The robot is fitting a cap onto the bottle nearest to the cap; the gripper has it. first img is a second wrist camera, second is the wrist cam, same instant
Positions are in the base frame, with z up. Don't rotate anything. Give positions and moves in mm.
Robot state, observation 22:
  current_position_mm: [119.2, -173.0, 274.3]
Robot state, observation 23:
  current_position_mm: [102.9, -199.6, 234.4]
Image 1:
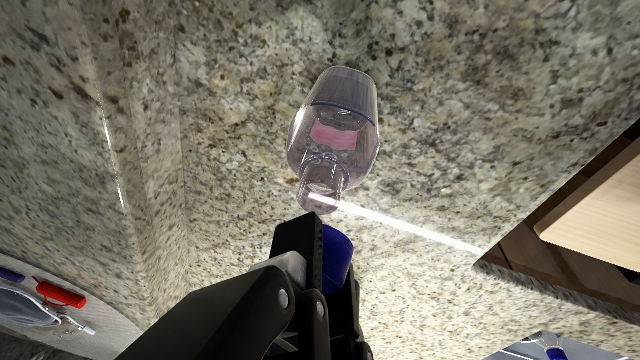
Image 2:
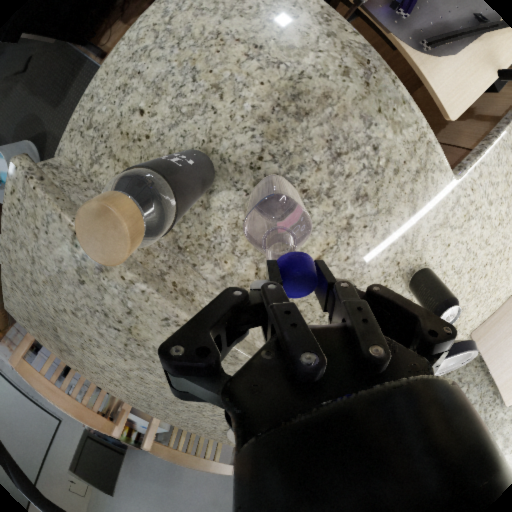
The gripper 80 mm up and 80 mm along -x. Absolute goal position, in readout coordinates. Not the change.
[22.9, -199.6, 314.4]
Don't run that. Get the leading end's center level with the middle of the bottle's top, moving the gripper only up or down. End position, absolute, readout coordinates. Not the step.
[102.9, -199.6, 209.0]
